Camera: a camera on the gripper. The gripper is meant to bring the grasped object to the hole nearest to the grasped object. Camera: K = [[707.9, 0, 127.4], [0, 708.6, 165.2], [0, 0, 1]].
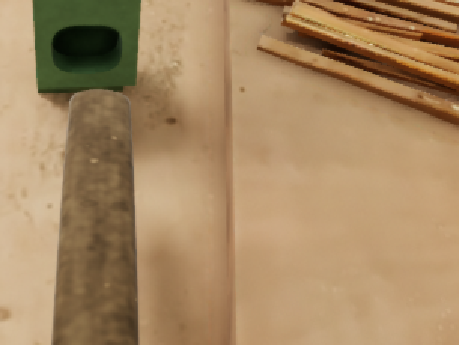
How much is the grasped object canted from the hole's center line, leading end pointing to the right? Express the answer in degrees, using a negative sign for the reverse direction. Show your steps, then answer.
Leading end at (99, 103)
50 mm back along its center line: (98, 194)
If it were straight, that would be at (112, 190)
The difference has a component of 14.3 px to the left
At about 2.9 px/mm, that's 14.3 / 2.9 = 4.9 mm
Its back end leans asin(4.9 / 50) = 6° that way, so its leading end points to the right
Answer: 6
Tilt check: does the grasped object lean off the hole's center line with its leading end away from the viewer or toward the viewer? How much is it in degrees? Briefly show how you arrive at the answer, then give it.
If it were straight, the grasped object would be seen about 37° from end-on
It's seen about 39° from end-on
Its back end leans 39 - 37 = 2° away from the viewer, so its leading end points toward the viewer
Answer: toward, 2°
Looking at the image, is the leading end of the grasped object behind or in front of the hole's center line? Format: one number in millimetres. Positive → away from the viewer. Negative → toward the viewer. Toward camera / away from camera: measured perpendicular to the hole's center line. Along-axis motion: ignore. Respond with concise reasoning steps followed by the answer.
Leading end at (99, 103), hole at (87, 49)
Gap along the axis ≈ 34.1 mm
Pushed straight in, it lands at (93, 56)
Its miss has a component of 7.4 px away from the viewer
Scale that way ≈ 1.98 px/mm
Offset = 7.4 / 1.98 = 3.7 mm
Answer: 3.7
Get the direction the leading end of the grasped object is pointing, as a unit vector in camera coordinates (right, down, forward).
[-0.02, -0.69, 0.72]
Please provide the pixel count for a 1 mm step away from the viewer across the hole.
2.0
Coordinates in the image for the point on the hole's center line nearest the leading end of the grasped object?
(93, 96)
